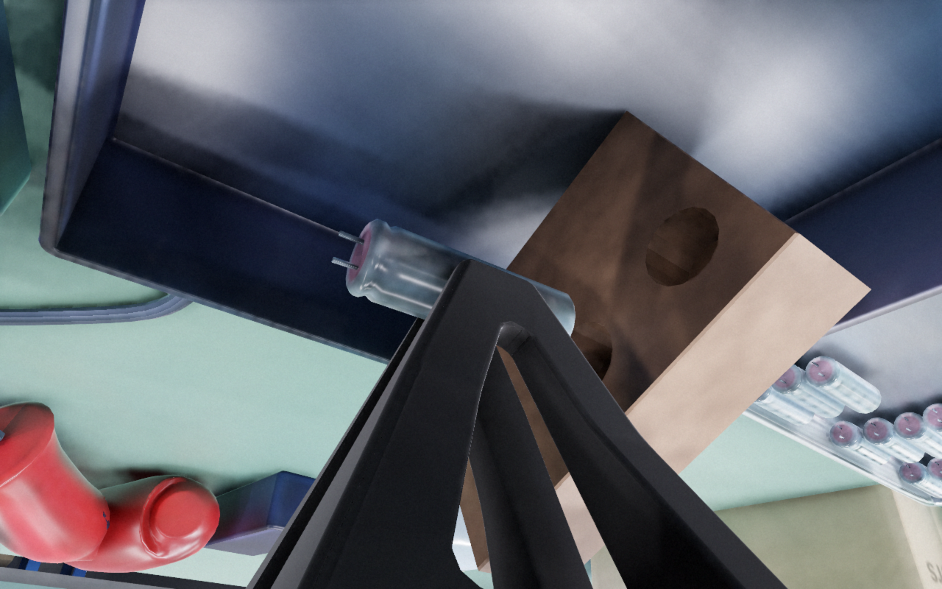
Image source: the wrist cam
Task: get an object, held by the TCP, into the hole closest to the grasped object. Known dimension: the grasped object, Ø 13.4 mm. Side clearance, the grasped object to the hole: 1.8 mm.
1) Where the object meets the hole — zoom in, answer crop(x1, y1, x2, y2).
crop(230, 100, 710, 580)
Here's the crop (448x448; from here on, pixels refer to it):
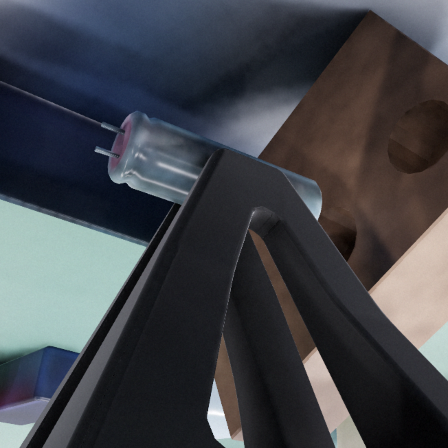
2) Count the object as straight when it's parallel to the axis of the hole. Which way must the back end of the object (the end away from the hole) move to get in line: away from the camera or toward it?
Toward it
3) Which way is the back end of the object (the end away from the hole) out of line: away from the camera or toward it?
Away from the camera
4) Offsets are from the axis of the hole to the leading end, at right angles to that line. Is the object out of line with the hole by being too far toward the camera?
Yes
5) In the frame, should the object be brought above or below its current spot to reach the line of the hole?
Below
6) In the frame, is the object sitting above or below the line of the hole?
Above
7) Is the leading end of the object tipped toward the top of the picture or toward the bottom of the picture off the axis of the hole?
up
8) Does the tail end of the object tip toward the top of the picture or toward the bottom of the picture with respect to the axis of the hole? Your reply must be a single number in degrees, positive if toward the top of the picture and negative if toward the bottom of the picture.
-4
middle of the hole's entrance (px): (328, 241)
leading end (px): (303, 211)
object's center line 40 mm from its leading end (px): (123, 145)
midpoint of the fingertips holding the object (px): (227, 186)
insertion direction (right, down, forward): [0.79, 0.36, 0.49]
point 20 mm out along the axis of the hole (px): (263, 212)
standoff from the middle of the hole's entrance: 16.6 mm
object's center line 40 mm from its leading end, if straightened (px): (136, 132)
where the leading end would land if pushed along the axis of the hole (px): (358, 236)
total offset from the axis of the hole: 9.1 mm
